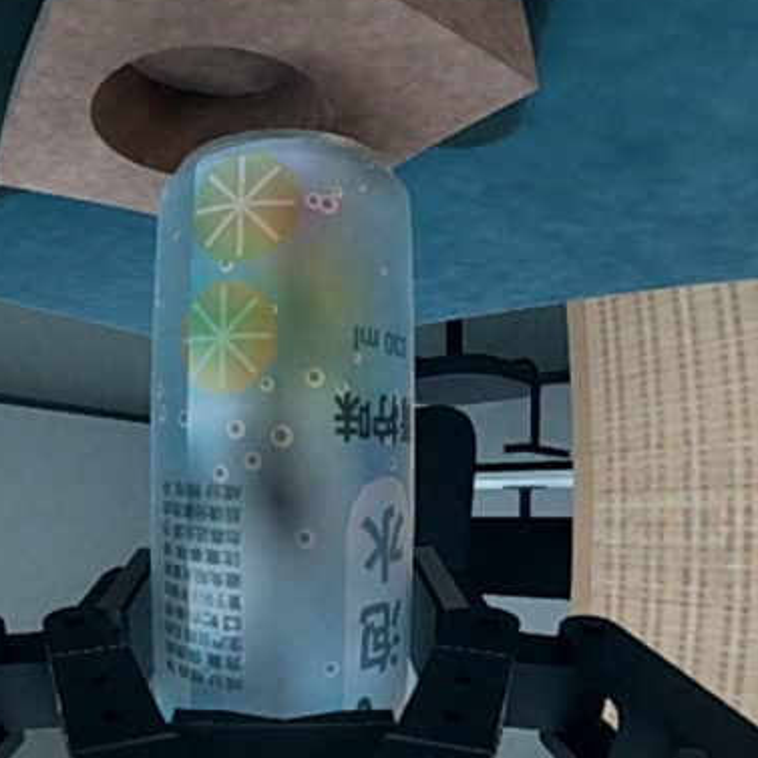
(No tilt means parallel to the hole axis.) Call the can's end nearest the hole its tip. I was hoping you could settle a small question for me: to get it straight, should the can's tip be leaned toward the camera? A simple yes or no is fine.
No

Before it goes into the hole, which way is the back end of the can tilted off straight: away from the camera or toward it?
The back end is tilted 5° away from the camera.

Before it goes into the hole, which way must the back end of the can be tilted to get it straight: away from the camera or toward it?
The back end must be tilted 5° toward the camera.

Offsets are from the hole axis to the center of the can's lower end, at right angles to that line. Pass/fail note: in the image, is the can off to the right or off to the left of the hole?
Off to the right

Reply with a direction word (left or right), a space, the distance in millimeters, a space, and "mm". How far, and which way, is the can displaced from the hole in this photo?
right 18.0 mm

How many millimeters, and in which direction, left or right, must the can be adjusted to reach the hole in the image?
18.0 mm, left
